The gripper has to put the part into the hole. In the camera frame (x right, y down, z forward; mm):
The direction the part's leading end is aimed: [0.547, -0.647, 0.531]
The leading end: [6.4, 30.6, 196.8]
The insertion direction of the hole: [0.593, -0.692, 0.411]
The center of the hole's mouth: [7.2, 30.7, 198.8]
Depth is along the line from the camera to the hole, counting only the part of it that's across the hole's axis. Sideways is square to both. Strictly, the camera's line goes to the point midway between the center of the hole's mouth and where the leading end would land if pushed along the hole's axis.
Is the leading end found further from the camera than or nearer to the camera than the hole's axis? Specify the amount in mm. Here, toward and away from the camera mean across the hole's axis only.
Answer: Nearer, 1.8 mm
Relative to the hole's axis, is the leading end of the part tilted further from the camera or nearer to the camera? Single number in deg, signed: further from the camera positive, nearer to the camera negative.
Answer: 8
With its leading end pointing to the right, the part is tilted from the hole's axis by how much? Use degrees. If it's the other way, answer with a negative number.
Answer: -1
